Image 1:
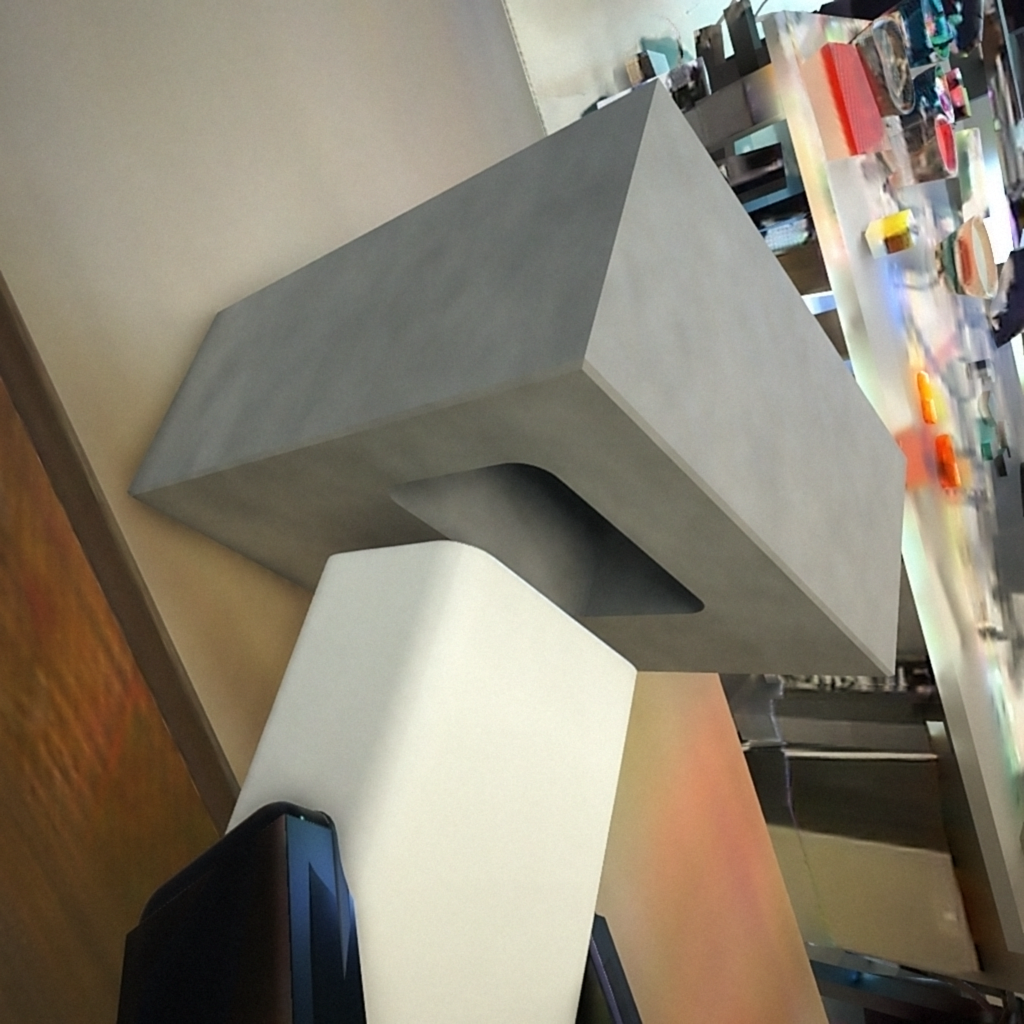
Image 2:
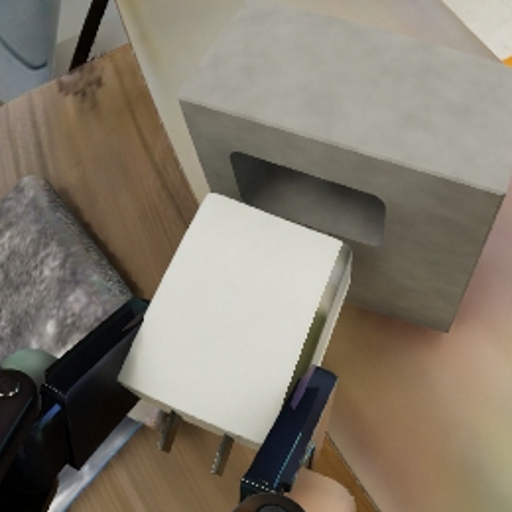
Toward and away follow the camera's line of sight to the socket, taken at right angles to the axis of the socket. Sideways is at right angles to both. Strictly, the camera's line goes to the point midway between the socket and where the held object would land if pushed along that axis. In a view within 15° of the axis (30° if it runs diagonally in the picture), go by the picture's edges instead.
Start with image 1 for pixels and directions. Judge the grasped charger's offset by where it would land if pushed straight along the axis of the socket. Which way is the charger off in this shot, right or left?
It's off to the left.

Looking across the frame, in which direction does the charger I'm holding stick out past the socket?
To the left.

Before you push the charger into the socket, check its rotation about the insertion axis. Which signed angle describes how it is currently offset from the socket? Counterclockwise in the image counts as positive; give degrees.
-2.3°
